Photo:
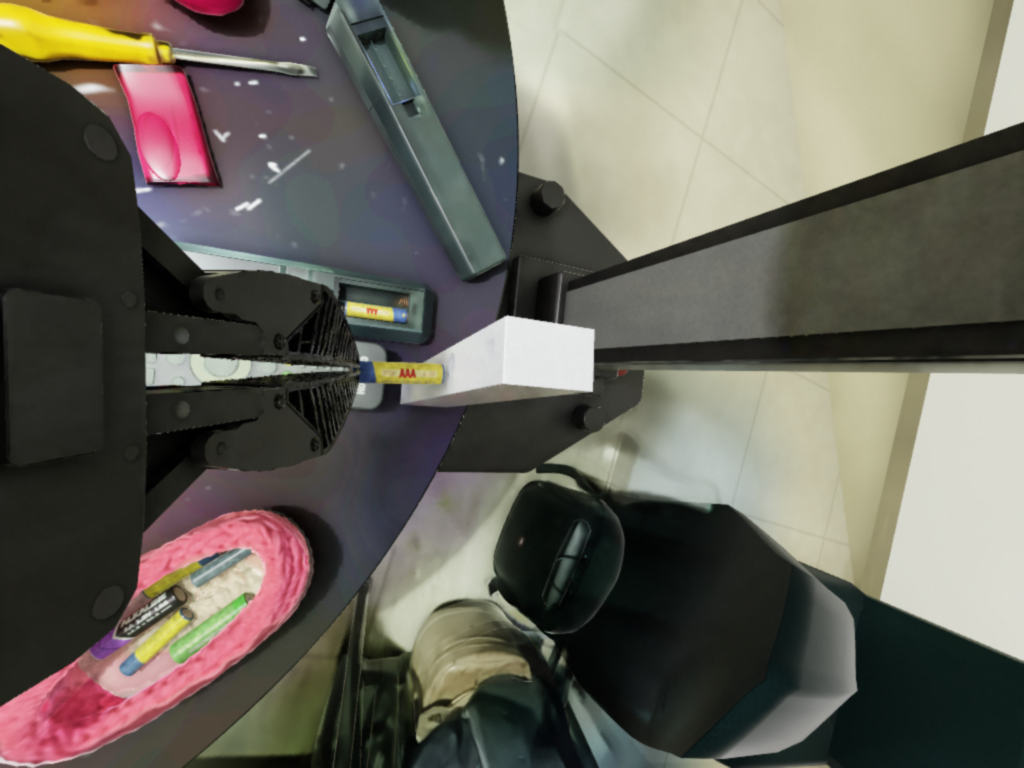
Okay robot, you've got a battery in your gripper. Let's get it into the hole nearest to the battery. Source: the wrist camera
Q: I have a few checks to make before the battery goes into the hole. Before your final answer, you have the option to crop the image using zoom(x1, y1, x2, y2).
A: zoom(340, 330, 470, 460)
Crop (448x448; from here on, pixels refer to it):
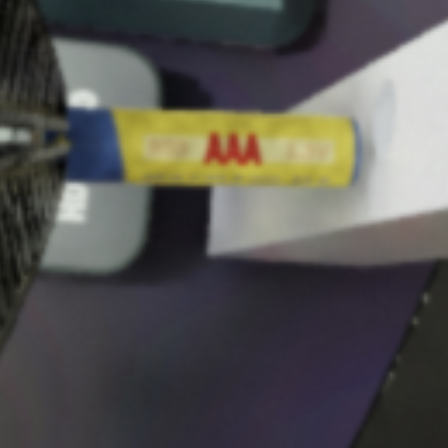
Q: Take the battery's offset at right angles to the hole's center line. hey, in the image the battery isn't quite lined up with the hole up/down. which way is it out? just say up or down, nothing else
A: down
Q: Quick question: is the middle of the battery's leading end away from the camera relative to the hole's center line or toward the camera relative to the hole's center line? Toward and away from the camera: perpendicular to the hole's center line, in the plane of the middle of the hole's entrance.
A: away
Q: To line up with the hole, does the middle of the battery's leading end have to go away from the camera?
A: no
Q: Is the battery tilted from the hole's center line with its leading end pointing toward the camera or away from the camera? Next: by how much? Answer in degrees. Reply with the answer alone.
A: toward, 1 degree
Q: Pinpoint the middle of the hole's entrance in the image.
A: [384, 119]
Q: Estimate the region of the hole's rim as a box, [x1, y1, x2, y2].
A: [373, 78, 396, 159]
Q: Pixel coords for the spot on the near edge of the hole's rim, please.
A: [396, 119]
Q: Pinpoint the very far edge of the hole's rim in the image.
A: [374, 118]
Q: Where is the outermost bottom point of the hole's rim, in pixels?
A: [380, 159]
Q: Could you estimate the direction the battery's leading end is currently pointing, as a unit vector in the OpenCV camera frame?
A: [0.93, 0.02, 0.38]
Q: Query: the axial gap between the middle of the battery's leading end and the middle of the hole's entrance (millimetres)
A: 2 mm
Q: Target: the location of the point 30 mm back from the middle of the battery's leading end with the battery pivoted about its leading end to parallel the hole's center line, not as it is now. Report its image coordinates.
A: [142, 132]
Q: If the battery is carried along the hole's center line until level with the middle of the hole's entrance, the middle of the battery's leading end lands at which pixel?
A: [368, 153]
